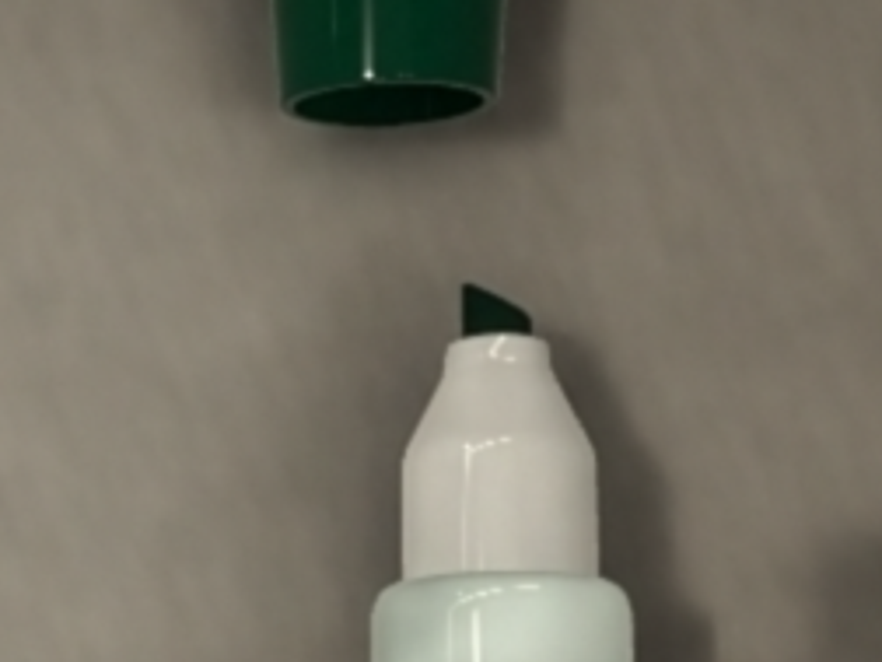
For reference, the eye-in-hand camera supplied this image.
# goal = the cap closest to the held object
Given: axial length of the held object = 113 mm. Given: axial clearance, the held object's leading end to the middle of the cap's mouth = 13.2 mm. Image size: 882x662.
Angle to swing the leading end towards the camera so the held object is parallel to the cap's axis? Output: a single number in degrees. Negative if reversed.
+8
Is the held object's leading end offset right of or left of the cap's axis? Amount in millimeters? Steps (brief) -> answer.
Leading end at (482, 281), cap at (388, 104)
Gap along the axis ≈ 13.2 mm
Pushed straight in, it lands at (481, 90)
Its miss has a component of 93.3 px right
Scale that way ≈ 14.48 px/mm
Offset = 93.3 / 14.48 = 6.4 mm
Final answer: Right, 6.4 mm
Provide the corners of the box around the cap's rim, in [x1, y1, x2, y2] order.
[293, 82, 484, 125]
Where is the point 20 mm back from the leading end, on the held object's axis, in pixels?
(485, 566)
